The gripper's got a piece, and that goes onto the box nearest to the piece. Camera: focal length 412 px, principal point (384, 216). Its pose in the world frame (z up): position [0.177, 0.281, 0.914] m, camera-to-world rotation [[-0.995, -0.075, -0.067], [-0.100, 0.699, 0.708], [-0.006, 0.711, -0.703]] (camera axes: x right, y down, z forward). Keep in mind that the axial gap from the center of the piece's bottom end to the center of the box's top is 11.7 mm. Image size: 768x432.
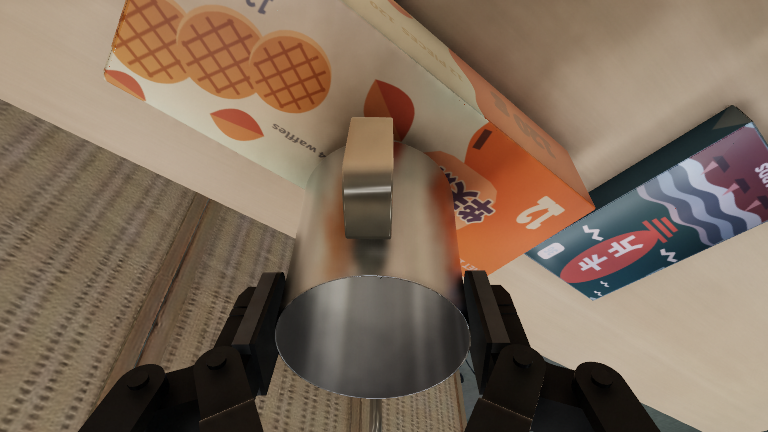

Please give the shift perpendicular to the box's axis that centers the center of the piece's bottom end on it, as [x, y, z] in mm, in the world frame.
[0.8, -22.9, 0.0]
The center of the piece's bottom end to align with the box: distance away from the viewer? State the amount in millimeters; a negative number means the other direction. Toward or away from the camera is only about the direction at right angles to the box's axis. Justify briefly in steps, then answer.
Leading end at (378, 206), box at (381, 153)
Gap along the axis ≈ 11.7 mm
Pushed straight on, it lands at (378, 189)
Its miss has a component of 36.6 px away from the viewer
Scale that way ≈ 1.6 px/mm
Offset = 36.6 / 1.6 = 22.9 mm
=> -22.9
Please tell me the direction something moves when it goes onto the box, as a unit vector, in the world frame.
[0.00, 0.00, -1.00]
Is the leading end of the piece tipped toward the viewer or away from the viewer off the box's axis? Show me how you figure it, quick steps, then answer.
If it were straight, the piece would be seen about 44° from end-on
It's seen about 35° from end-on
Its tail end leans 44 - 35 = 9° toward the viewer, so its leading end points away from the viewer
=> Away
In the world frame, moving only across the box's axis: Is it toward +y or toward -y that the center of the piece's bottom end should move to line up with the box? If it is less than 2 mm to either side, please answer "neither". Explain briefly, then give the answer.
Move to the right ≈ 1.0 mm, along [-1.00, -0.08, 0.00]
Move away from the viewer ≈ -22.9 mm, along [-0.08, 1.00, 0.00]
y: 1.0 × -0.08 + -22.9 × 1.0 = -23.0 mm
=> -y
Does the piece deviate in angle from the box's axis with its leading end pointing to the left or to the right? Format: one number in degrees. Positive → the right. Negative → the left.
1
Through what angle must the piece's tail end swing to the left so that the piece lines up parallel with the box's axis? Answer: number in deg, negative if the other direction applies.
-1
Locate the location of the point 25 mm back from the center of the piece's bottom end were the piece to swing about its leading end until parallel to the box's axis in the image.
(377, 245)
